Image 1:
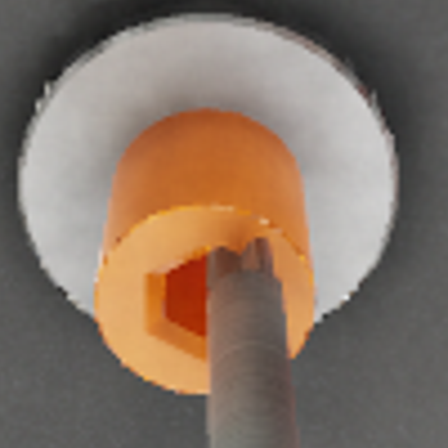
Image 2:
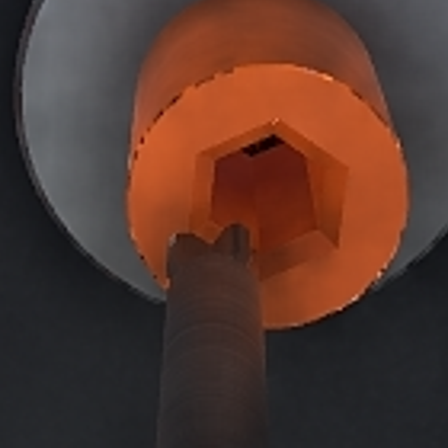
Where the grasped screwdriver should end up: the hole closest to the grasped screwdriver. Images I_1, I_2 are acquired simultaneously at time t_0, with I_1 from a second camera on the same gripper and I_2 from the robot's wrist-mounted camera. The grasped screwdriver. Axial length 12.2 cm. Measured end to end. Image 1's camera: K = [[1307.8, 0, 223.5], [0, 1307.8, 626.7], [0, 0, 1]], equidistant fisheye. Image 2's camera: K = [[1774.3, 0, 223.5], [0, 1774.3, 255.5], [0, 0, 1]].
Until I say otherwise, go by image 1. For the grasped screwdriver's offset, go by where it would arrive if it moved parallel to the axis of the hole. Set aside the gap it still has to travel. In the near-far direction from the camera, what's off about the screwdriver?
It's too near the camera.

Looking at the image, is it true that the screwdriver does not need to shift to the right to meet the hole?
Yes
